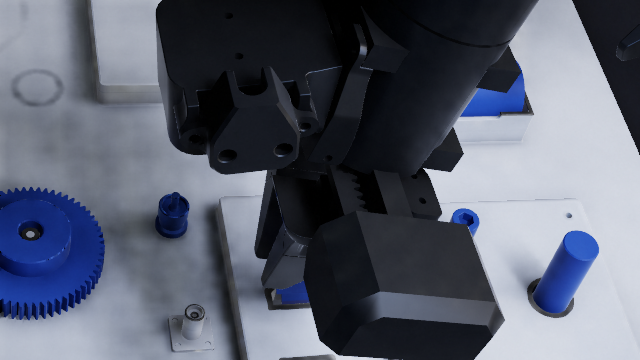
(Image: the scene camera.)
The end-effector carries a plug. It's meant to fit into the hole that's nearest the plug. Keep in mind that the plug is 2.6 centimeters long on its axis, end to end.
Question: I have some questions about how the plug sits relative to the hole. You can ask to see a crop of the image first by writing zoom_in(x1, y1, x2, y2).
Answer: zoom_in(240, 240, 340, 340)
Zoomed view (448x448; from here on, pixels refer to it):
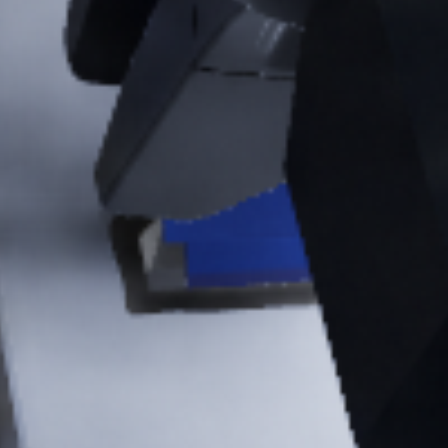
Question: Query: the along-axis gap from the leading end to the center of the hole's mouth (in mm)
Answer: 2.9 mm
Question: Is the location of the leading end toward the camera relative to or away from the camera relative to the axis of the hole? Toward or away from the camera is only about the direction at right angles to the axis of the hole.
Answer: toward
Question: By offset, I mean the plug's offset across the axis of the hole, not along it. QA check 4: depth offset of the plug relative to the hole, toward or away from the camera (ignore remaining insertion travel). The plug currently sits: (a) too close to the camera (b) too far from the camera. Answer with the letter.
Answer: a
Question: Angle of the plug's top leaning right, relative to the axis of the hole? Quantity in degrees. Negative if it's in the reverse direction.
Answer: -9.7
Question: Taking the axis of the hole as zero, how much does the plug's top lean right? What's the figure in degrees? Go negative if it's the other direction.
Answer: -9.7
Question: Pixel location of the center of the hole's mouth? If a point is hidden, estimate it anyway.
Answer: x=235, y=241
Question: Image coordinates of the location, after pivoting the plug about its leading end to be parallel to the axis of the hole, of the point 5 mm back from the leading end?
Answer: x=279, y=219
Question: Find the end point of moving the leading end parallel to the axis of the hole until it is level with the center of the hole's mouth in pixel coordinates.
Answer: x=265, y=266
